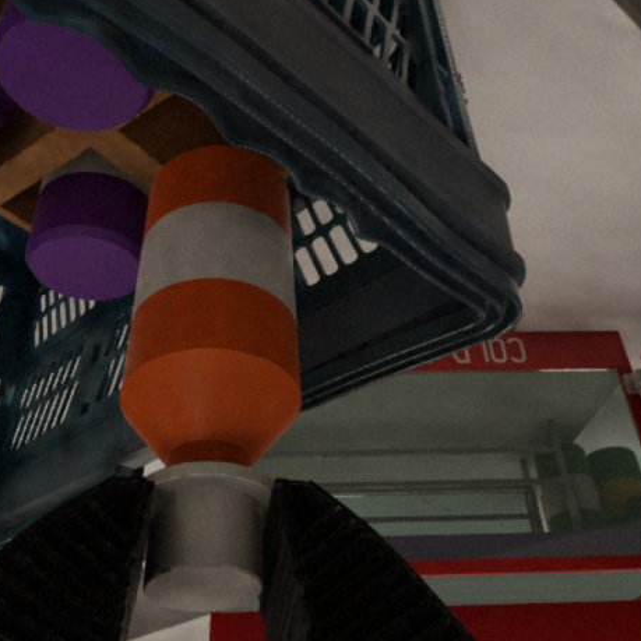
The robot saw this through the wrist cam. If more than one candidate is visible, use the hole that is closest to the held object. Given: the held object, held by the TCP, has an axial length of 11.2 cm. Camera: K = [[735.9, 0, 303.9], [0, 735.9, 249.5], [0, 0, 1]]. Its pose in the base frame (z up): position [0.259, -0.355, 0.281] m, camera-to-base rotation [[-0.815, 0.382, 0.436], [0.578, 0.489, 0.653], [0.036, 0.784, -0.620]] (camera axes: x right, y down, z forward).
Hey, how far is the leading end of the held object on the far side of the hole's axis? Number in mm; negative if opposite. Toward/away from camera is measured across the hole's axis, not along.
-3.4

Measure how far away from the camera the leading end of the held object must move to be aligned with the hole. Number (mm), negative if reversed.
3.4

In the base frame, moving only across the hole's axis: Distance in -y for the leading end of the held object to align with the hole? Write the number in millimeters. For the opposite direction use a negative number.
-2.3

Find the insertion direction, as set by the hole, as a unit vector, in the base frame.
[0.00, 0.00, -1.00]

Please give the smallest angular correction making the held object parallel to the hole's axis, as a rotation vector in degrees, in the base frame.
[-5, 5, 0]

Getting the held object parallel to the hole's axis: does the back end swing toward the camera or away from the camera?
Away

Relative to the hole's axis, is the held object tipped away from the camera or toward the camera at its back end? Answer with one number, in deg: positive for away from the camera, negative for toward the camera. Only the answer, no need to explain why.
-7

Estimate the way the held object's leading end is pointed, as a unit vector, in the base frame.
[0.09, 0.09, -0.99]

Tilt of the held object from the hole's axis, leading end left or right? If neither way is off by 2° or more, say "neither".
neither

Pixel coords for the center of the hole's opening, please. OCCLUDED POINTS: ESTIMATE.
[222, 139]

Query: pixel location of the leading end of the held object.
[220, 195]

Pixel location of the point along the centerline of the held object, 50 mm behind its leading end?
[214, 328]

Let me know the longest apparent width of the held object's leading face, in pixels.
131 px

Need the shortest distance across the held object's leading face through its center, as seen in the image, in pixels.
99 px

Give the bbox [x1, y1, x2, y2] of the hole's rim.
[116, 54, 323, 207]

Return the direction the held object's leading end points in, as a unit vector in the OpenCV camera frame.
[-0.05, -0.70, 0.71]

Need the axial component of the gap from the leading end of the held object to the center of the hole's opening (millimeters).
27.4 mm

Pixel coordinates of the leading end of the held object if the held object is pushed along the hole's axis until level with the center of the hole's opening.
[223, 131]
